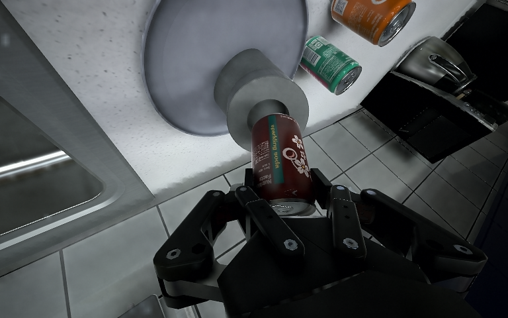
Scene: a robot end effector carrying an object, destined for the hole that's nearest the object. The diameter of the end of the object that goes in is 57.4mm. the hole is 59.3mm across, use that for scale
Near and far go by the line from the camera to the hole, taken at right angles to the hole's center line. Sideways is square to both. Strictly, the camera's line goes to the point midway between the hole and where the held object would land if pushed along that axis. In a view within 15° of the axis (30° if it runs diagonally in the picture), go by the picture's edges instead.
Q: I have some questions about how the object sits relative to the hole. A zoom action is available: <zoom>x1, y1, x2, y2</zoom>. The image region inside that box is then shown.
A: <zoom>240, 60, 430, 250</zoom>
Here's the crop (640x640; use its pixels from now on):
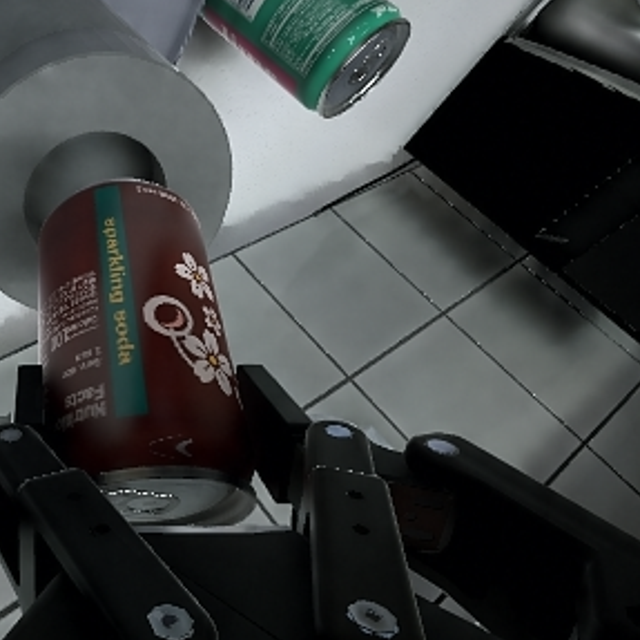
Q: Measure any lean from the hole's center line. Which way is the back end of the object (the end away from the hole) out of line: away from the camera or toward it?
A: Away from the camera
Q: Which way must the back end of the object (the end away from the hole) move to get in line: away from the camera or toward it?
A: Toward it
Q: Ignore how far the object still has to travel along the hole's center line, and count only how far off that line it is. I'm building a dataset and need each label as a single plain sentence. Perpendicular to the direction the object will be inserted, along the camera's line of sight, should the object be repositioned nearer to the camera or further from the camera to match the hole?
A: It should be repositioned further from the camera.
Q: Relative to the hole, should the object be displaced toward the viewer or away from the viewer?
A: Away from the viewer
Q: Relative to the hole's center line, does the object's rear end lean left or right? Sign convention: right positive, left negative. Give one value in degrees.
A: -12
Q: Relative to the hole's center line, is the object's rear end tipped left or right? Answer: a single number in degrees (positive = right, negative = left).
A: -12
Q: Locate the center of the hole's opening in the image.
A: [95, 204]
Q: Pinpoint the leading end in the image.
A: [116, 227]
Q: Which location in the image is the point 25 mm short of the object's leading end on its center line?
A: [122, 280]
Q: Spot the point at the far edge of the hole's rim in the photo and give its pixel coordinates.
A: [119, 259]
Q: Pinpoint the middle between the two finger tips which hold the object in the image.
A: [135, 389]
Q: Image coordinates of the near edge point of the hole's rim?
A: [67, 139]
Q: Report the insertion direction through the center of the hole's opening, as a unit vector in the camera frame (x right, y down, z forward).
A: [-0.11, -0.61, 0.79]
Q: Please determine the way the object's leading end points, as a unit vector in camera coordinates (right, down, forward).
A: [-0.01, -0.82, 0.58]
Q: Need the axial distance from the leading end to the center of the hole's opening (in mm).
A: 30.0
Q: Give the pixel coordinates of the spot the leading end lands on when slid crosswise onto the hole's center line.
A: [110, 239]
